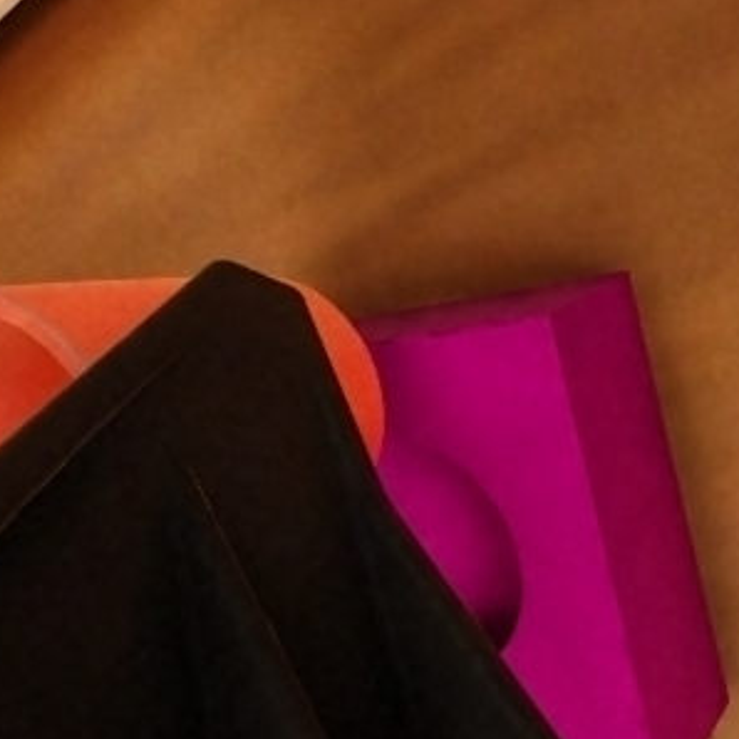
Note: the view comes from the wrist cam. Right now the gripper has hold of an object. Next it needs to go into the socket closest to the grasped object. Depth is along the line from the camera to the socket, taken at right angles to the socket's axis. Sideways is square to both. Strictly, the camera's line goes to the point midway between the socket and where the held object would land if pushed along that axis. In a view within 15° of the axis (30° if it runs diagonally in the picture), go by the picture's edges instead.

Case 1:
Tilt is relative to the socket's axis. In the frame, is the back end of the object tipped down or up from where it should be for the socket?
up

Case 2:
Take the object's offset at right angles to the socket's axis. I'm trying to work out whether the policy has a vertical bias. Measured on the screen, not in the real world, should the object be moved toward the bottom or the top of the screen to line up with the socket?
Bottom
